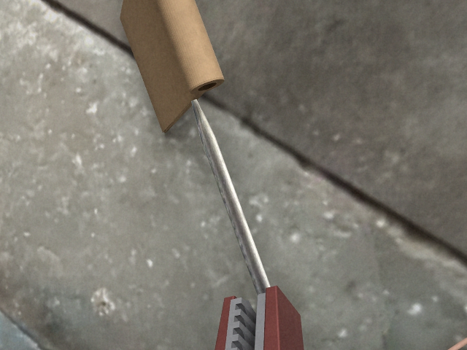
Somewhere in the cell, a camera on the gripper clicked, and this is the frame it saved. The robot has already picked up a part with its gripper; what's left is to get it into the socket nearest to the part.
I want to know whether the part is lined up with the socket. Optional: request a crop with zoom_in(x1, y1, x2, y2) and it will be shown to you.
zoom_in(140, 60, 240, 160)
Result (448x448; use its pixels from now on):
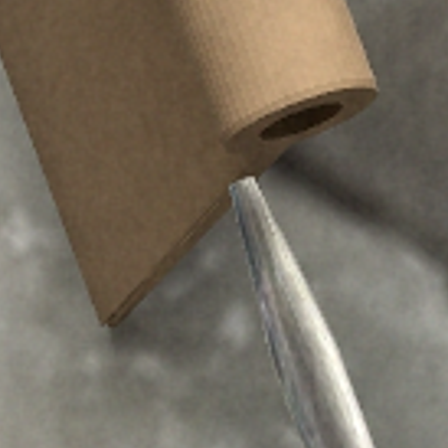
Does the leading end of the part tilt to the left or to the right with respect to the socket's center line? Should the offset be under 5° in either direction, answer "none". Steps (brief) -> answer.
Leading end at (241, 182)
10 mm back along its center line: (287, 305)
If it were straight, that would be at (287, 305)
The difference has a component of 0.6 px to the left
At about 13.09 px/mm, that's 0.6 / 13.09 = 0.0 mm
Its back end leans asin(0.0 / 10) = 0° that way
Final answer: none
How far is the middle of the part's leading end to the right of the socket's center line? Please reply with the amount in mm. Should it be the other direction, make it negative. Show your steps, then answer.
Leading end at (241, 182), socket at (301, 121)
Gap along the axis ≈ 0.9 mm
Pushed straight in, it lands at (237, 171)
Its miss has a component of 77.1 px to the left
Scale that way ≈ 13.51 px/mm
Offset = 77.1 / 13.51 = 5.7 mm
Final answer: -5.7
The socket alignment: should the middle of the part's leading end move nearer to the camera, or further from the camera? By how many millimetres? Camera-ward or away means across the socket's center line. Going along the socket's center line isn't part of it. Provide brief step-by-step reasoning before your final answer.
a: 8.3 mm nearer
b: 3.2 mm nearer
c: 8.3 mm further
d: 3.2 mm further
Leading end at (241, 182), socket at (301, 121)
Gap along the axis ≈ 0.9 mm
Pushed straight in, it lands at (237, 171)
Its miss has a component of 25.0 px further from the camera
Scale that way ≈ 3.02 px/mm
Offset = 25.0 / 3.02 = 8.3 mm
Final answer: a
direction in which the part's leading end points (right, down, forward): [-0.35, -0.94, 0.00]
